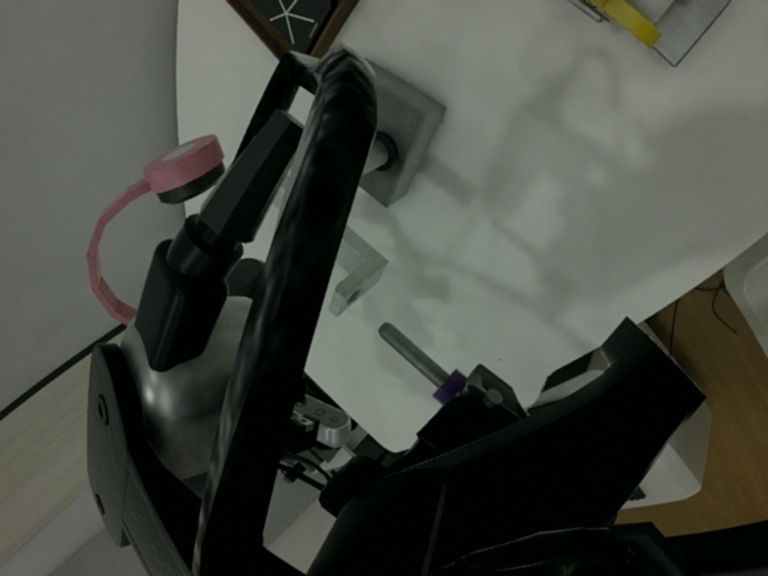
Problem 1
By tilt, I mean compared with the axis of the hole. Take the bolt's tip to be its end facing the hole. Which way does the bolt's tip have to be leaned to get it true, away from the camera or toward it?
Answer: Toward

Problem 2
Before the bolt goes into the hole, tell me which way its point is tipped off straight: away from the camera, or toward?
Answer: Away

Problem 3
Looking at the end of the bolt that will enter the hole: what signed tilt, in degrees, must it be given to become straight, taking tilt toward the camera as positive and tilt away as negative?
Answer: 5°

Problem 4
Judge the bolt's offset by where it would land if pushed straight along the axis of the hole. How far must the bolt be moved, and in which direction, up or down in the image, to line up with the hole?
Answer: 1.8 mm up

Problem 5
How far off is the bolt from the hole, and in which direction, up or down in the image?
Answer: 1.8 mm down
